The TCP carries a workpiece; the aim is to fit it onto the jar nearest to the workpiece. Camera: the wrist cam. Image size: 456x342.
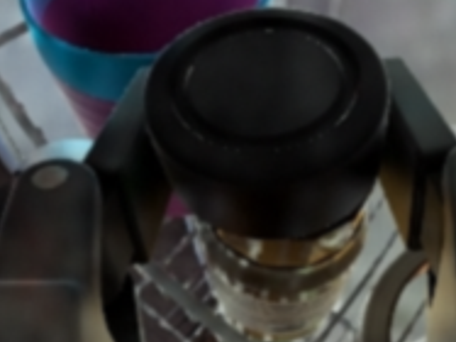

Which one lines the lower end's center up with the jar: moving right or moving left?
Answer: Right
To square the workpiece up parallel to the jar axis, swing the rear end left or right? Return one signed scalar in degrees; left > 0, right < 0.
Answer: -7
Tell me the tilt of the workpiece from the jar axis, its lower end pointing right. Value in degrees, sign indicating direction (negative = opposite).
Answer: 7
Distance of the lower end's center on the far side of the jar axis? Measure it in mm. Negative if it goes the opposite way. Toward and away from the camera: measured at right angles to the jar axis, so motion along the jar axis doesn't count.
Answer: -0.6
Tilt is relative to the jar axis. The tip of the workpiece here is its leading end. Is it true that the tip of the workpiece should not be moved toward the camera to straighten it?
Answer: Yes
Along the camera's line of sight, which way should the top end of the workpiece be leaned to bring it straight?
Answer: Toward the camera
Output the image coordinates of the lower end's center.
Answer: [272, 145]
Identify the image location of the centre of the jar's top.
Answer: [287, 162]
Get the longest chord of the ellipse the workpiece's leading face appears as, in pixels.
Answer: 218 px
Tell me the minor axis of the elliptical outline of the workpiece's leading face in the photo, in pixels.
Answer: 167 px
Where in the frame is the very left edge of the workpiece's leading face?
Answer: [168, 138]
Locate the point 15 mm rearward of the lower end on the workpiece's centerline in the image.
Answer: [266, 94]
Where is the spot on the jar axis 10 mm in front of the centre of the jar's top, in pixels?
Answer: [289, 135]
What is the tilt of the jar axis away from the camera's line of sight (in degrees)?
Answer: 33°
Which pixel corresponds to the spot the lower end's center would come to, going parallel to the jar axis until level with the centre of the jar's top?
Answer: [271, 163]
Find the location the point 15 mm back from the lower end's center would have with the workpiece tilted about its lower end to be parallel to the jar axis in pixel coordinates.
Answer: [275, 97]
